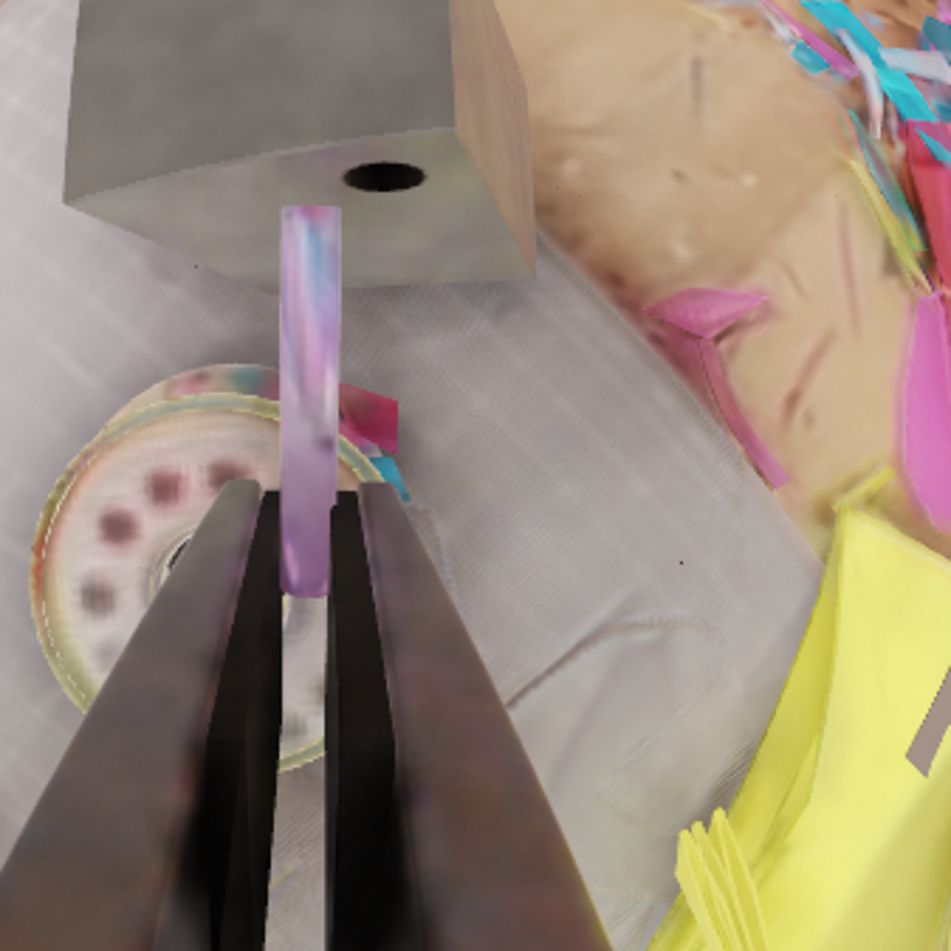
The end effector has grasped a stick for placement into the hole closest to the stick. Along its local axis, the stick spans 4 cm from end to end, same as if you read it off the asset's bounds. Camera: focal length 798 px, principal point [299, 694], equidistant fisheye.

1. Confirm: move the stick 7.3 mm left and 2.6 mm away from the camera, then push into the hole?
No. That move goes the wrong way. Tilt the stick's rear end 14 deg toward the camera, pivoting on its leading end. Shift the stick 7.3 mm right and 2.6 mm away from the camera. Then slide it straight in.
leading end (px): [311, 207]
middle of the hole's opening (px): [384, 177]
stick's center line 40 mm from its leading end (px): [307, 584]
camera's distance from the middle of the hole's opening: 8.7 cm
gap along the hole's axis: 4.4 mm
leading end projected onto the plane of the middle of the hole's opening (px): [311, 168]
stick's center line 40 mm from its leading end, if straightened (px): [310, 606]
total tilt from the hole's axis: 14 deg
